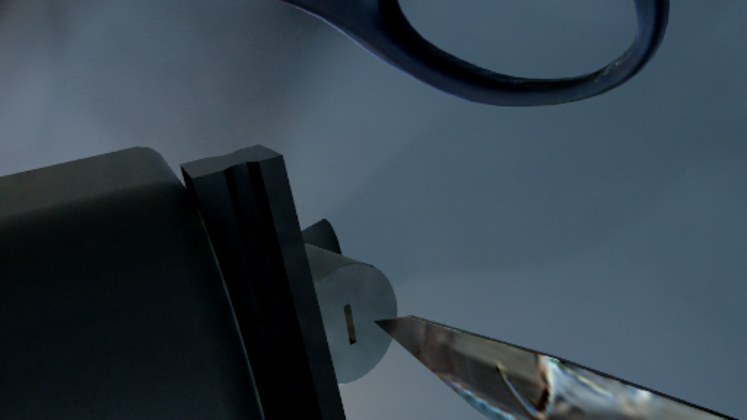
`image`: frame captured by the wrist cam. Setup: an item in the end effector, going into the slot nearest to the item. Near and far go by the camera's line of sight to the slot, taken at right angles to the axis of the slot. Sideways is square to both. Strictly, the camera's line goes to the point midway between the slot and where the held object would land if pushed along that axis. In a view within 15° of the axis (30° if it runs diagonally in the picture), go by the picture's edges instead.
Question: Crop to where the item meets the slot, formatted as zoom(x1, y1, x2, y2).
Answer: zoom(280, 210, 490, 420)
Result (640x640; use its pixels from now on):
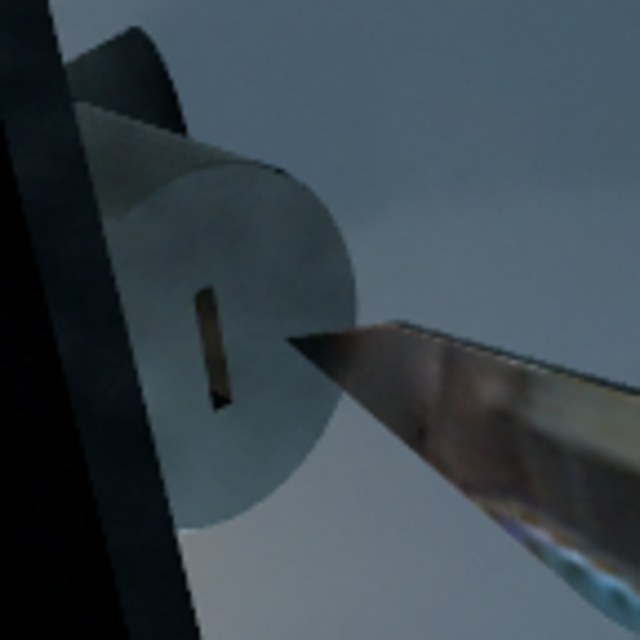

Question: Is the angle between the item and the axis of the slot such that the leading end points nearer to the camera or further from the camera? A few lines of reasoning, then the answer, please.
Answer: If it were straight, the item would be seen about 42° from end-on
It's seen about 33° from end-on
Its tail end leans 42 - 33 = 9° nearer to the camera, so its leading end points further from the camera
Final answer: further

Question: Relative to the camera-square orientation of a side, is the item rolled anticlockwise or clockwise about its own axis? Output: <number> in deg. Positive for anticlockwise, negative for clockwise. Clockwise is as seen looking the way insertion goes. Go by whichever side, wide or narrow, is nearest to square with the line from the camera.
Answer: 26

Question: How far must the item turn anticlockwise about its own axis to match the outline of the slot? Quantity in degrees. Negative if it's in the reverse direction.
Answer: 14

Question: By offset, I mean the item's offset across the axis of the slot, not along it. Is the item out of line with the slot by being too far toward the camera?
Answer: No

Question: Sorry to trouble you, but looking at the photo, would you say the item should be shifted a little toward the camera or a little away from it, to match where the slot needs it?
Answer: toward

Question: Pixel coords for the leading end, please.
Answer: x=290, y=336

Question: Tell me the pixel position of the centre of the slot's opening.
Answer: x=213, y=348

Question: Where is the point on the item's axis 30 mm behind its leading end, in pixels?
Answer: x=492, y=422

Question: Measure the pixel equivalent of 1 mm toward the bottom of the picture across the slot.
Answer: 11.9

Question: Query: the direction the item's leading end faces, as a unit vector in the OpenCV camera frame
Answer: [-0.50, -0.10, 0.86]

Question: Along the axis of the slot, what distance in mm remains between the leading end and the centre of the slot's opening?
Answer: 4.8 mm

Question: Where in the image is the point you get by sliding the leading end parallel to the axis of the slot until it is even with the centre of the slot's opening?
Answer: x=255, y=322

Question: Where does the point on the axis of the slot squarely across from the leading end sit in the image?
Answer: x=247, y=364
